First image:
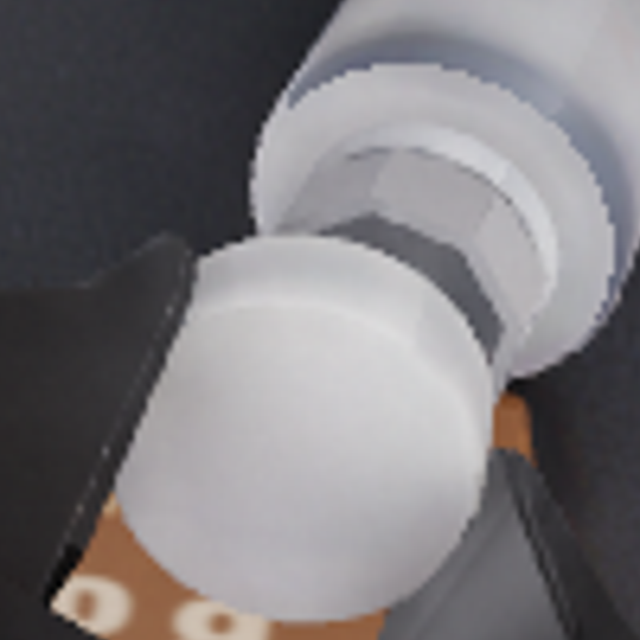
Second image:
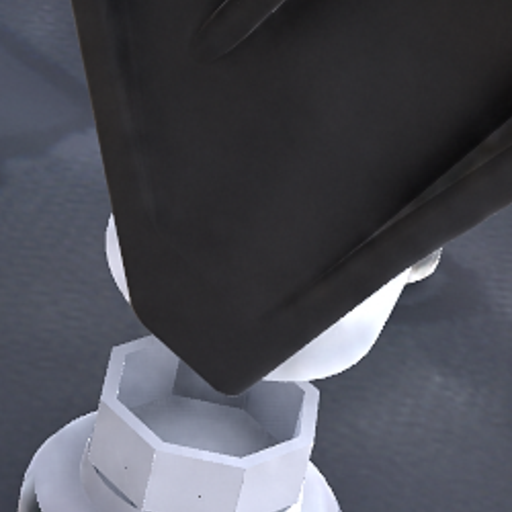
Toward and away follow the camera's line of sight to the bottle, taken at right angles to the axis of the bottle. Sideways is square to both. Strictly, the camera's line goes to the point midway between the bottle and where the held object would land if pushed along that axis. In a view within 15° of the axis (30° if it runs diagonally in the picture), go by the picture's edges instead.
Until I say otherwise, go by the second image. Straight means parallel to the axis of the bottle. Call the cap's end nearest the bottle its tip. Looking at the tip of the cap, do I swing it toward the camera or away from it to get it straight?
Toward
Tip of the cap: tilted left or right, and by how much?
Left by 9°
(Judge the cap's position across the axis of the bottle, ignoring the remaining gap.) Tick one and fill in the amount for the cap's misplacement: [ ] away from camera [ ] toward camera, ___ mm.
Away from camera, 2 mm
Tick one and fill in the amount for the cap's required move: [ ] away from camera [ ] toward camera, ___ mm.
Toward camera, 2 mm
